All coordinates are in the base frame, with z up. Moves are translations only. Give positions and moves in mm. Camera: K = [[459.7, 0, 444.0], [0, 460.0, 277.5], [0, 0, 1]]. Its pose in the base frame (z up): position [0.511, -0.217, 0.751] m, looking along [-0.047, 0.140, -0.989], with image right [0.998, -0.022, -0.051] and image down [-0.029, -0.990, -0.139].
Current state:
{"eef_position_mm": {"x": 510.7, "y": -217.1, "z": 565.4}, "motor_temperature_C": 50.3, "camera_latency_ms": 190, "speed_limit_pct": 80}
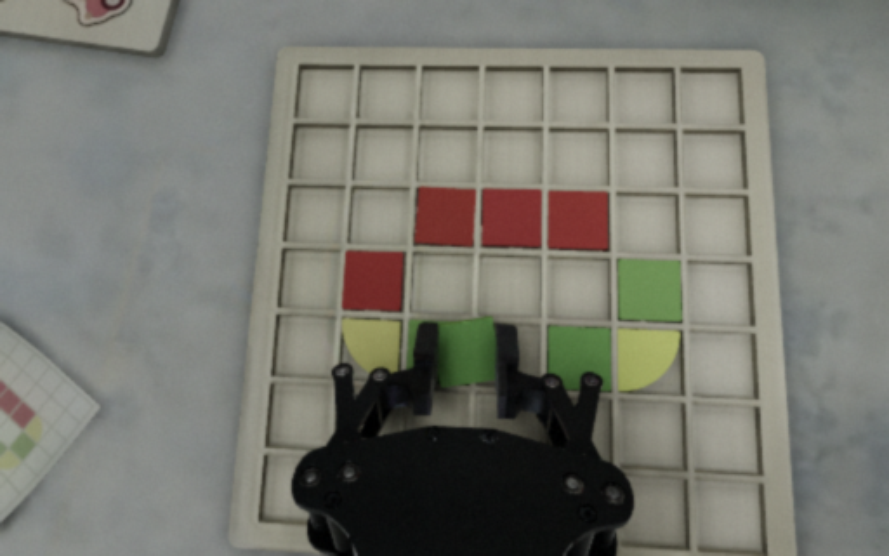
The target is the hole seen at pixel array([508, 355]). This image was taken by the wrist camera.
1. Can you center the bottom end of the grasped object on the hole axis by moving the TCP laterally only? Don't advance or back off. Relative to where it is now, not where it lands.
{"x": 17.6, "y": -2.5, "z": 0.0}
